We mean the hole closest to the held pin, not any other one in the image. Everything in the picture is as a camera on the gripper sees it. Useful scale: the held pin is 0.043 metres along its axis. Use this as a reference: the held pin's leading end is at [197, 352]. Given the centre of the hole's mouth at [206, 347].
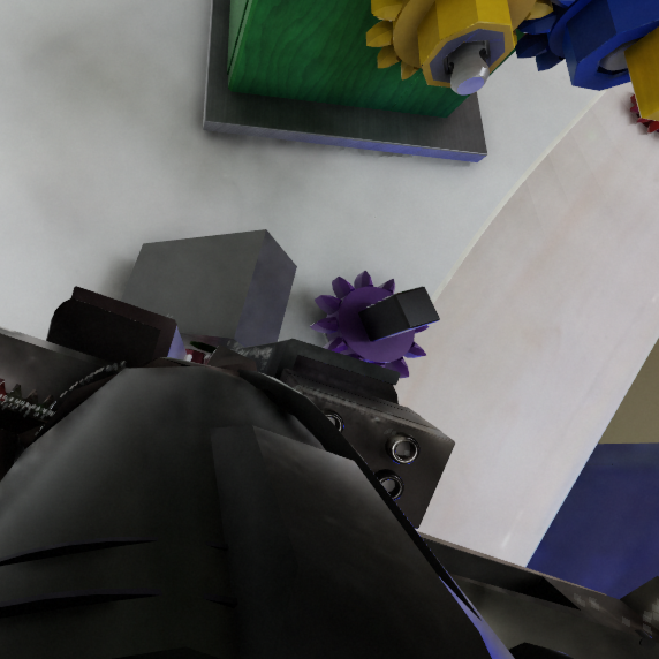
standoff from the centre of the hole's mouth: 1.7 mm

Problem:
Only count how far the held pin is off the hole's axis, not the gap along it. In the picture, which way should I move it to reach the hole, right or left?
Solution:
right

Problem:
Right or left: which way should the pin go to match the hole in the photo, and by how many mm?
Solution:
Right, 2.7 mm
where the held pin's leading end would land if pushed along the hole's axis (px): [198, 348]

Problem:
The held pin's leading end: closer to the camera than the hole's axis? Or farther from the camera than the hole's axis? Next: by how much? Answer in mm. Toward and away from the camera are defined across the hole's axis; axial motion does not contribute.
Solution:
5.9 mm farther

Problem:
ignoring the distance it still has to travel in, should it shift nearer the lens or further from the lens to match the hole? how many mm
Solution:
nearer the lens, 5.9 mm

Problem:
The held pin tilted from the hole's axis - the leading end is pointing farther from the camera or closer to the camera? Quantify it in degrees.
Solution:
3° closer
